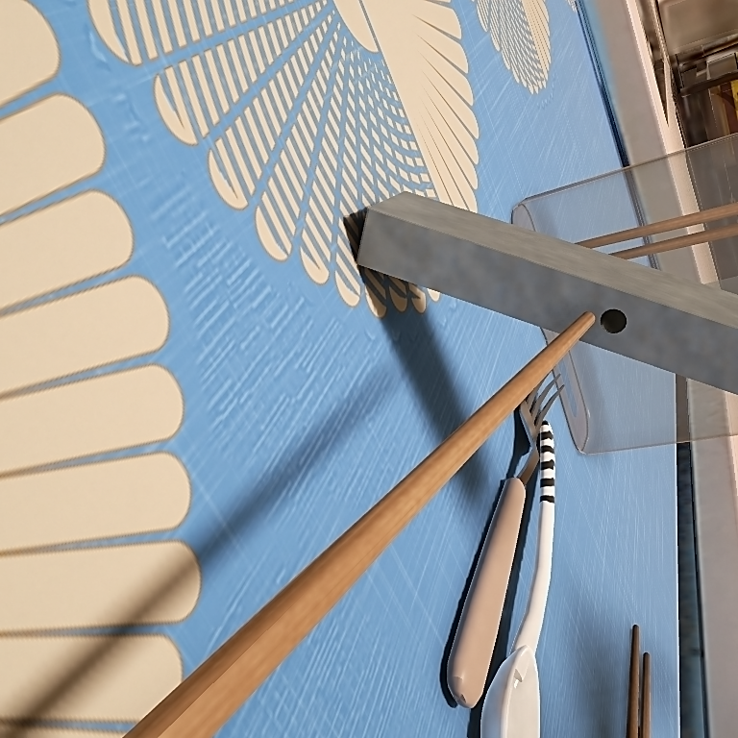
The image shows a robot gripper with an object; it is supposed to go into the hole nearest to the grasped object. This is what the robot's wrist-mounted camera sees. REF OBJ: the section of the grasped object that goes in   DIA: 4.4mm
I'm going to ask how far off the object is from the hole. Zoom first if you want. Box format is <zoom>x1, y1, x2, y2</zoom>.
<zoom>540, 280, 650, 390</zoom>
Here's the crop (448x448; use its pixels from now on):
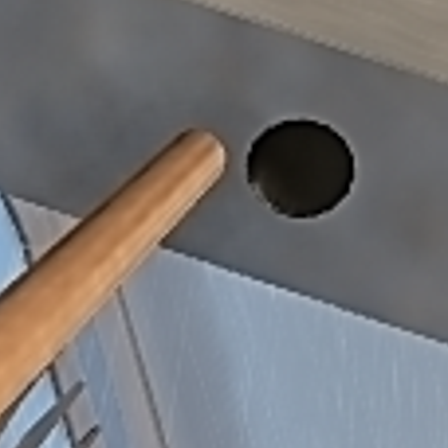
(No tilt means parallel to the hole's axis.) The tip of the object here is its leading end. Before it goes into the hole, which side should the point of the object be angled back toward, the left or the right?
It should be angled back toward the left.
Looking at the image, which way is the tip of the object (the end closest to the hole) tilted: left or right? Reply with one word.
right
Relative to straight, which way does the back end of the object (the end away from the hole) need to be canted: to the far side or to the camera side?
Camera side
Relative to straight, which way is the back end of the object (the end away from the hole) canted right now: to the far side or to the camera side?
Far side
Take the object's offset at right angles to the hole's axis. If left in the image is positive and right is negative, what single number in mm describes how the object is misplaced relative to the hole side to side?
+6.1 mm
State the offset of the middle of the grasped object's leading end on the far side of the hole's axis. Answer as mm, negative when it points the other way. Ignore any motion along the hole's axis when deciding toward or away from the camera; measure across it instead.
-0.2
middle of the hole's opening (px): (299, 168)
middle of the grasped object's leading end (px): (201, 151)
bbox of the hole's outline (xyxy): [246, 119, 354, 217]
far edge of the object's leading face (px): (192, 176)
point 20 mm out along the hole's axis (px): (263, 267)
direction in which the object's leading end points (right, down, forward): [0.54, -0.38, 0.76]
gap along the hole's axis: 4.2 mm
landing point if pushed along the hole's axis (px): (210, 133)
